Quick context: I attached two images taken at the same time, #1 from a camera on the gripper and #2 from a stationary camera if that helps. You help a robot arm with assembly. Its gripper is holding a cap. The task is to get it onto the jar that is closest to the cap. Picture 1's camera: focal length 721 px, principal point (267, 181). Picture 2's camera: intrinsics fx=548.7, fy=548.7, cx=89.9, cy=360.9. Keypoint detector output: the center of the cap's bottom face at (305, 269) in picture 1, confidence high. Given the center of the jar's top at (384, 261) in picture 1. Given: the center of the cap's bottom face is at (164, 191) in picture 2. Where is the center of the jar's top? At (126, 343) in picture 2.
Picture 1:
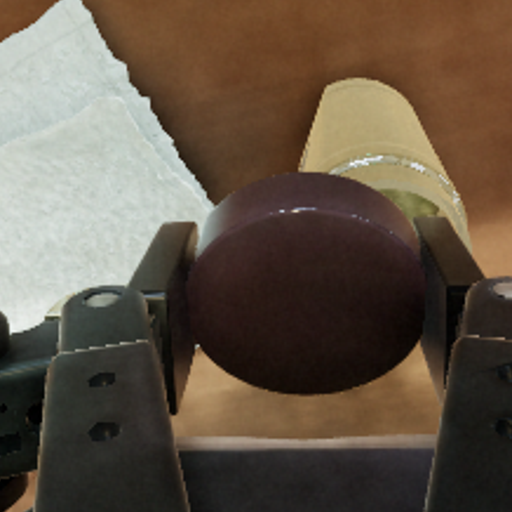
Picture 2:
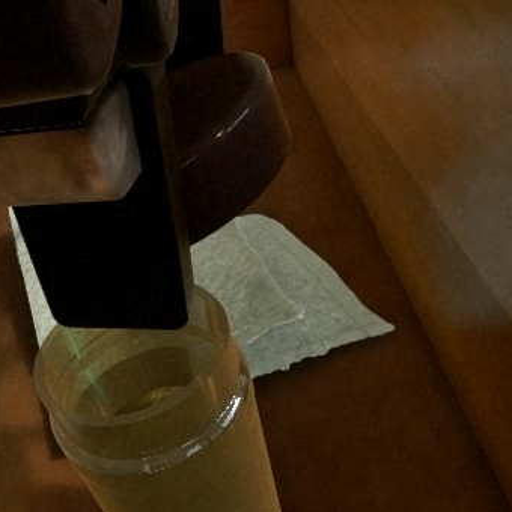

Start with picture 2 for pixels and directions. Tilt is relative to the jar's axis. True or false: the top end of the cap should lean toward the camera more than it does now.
True
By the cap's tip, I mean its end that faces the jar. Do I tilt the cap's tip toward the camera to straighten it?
No.
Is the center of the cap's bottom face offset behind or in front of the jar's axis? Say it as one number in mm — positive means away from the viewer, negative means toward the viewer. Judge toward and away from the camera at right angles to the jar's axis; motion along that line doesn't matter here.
11.9
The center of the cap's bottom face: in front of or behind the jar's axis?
behind
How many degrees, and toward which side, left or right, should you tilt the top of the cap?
10 degrees, right
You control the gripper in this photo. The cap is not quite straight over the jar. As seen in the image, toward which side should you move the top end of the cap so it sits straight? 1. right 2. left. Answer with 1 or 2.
1
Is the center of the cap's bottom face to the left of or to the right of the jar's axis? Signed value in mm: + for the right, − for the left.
15.4
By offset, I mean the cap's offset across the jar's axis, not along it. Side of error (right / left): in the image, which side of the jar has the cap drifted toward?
Right
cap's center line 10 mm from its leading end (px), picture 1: (306, 304)
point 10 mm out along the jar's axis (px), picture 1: (389, 283)
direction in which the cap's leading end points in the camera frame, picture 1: [0.03, -0.53, 0.85]
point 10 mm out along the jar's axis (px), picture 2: (109, 303)
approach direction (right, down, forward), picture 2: [0.33, 0.68, 0.65]
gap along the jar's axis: 20.5 mm
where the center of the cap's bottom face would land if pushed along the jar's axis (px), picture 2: (189, 281)
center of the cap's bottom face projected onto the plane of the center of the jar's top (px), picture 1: (305, 224)
